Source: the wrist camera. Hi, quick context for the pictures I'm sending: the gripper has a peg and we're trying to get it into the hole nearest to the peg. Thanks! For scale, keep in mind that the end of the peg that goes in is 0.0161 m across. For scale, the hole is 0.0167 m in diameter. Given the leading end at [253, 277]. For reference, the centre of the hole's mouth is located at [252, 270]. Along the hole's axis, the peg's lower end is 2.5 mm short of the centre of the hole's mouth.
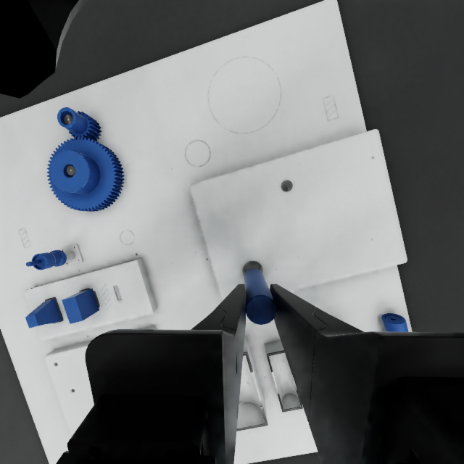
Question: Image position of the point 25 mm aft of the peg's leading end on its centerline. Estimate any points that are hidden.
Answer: [256, 290]

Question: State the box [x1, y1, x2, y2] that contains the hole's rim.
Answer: [242, 260, 263, 280]

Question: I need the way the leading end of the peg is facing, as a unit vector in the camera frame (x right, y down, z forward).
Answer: [0.05, -0.06, 1.00]

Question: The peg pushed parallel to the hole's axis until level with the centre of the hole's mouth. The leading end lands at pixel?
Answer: [253, 276]

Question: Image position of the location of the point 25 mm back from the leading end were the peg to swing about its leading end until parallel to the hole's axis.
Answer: [256, 290]

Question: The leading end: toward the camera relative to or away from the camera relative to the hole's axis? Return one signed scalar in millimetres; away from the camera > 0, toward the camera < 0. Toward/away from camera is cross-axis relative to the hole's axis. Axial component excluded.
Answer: 4.9

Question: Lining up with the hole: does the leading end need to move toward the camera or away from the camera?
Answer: Toward

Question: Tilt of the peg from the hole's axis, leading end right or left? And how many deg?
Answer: 0 degrees
